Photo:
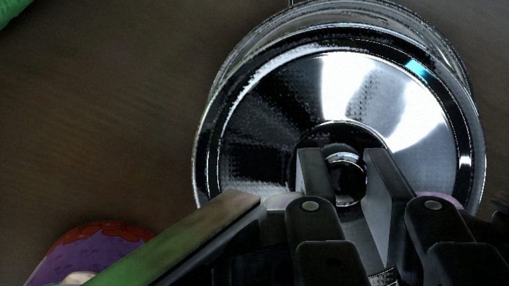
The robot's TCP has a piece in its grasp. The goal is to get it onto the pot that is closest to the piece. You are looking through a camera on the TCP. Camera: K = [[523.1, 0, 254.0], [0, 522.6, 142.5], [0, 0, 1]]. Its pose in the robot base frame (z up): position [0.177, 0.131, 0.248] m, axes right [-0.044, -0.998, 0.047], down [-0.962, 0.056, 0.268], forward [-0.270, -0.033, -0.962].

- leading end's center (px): (337, 171)
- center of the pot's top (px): (341, 138)
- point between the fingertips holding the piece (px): (340, 174)
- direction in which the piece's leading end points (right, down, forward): [0.00, -0.20, 0.98]
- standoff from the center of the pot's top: 13.5 mm
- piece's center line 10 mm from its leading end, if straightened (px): (343, 181)
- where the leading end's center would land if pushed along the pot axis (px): (330, 159)

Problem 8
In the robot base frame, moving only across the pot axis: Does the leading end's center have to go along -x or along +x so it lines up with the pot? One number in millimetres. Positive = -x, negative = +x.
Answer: -7.7

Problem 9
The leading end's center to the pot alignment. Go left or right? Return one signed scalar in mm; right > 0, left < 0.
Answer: 3.7

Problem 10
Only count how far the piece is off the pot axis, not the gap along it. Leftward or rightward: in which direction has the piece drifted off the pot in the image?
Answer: Leftward

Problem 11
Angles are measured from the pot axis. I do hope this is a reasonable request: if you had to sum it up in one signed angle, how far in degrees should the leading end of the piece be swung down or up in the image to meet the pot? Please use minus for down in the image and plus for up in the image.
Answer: +4°

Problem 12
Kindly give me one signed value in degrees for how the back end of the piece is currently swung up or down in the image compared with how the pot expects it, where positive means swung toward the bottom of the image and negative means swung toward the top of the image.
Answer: -4°

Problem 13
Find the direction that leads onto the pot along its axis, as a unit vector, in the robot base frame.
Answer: [0.00, 0.00, -1.00]

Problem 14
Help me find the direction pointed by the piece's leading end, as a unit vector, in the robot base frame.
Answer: [-0.07, -0.04, -1.00]

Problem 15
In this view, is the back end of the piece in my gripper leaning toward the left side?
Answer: Yes

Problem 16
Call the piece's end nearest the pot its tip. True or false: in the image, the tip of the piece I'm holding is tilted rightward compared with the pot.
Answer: True

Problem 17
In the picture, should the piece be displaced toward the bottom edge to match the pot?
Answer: No

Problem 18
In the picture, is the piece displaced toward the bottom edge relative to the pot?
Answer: Yes
